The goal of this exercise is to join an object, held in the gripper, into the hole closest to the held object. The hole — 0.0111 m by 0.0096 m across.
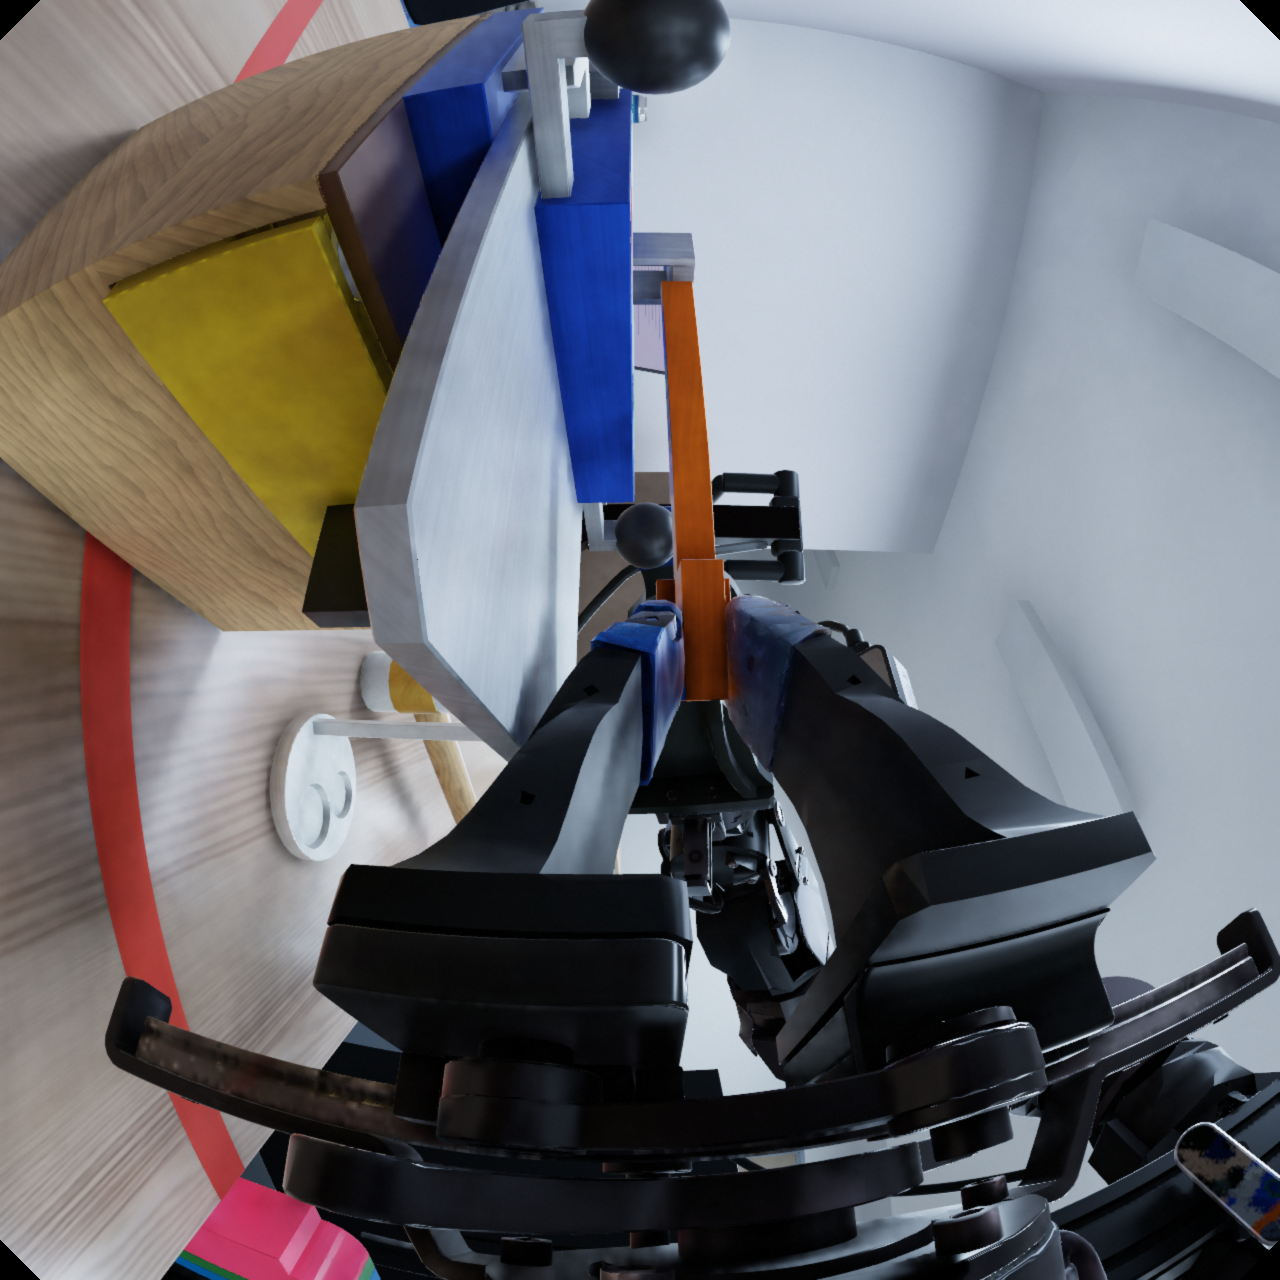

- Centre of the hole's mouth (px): (647, 281)
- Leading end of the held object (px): (676, 286)
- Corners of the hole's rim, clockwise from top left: (625, 267), (670, 267), (668, 296), (626, 296)
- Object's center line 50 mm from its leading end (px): (687, 458)
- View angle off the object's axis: 51.4°
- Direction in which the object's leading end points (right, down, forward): [-0.03, -1.00, 0.09]
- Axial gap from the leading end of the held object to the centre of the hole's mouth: 0.003 m
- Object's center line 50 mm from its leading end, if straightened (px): (686, 424)
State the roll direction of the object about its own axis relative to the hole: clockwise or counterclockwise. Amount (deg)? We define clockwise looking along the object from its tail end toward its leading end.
Counterclockwise, 0.4°
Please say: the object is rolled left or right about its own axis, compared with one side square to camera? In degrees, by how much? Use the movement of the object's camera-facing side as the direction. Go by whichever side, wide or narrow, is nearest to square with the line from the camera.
Right, 5.4°
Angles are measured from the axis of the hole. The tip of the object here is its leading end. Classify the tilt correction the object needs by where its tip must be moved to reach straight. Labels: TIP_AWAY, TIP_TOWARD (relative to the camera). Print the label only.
TIP_AWAY
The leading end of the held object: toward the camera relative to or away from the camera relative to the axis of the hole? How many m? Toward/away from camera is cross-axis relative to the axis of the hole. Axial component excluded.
Toward, 0.001 m
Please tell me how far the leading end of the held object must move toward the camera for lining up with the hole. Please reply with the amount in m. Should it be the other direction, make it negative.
-0.001
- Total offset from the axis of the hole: 0.007 m
